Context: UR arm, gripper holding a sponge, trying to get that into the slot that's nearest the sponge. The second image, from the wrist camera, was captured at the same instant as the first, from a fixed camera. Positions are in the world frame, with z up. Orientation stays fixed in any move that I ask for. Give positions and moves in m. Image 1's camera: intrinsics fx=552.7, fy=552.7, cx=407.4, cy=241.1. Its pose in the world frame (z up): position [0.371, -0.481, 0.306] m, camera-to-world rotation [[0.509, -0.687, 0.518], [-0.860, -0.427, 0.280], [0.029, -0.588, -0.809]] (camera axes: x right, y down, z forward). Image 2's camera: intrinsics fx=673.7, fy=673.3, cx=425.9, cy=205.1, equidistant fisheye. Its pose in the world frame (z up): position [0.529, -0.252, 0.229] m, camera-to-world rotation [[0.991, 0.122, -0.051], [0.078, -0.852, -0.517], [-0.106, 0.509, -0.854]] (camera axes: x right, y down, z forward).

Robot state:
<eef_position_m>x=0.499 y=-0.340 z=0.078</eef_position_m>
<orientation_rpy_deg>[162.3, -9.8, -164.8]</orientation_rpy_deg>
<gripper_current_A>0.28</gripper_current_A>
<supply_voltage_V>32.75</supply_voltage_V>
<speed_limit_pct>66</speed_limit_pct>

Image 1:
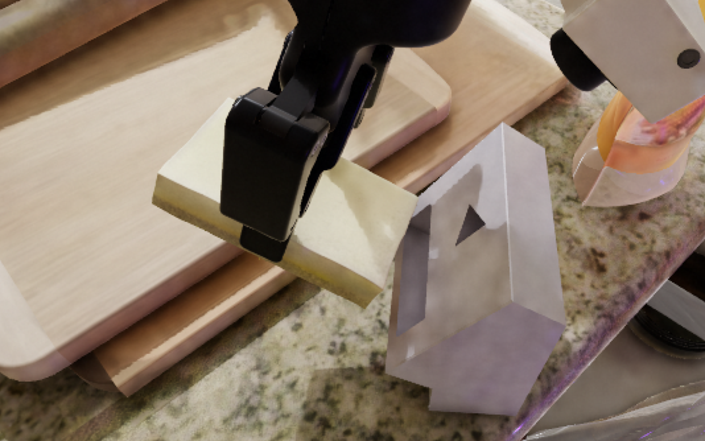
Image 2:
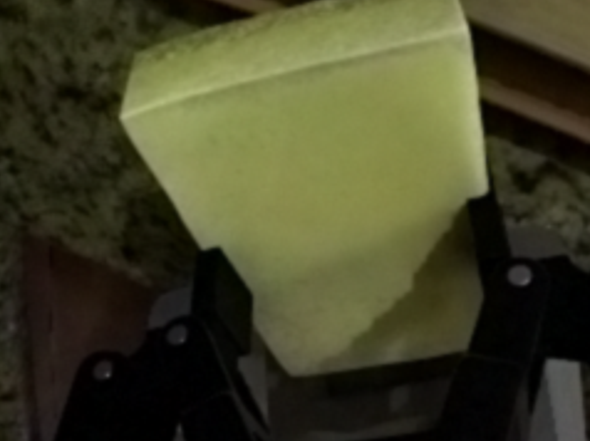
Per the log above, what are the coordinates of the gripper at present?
x=0.499 y=-0.340 z=0.078
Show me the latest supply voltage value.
32.75 V
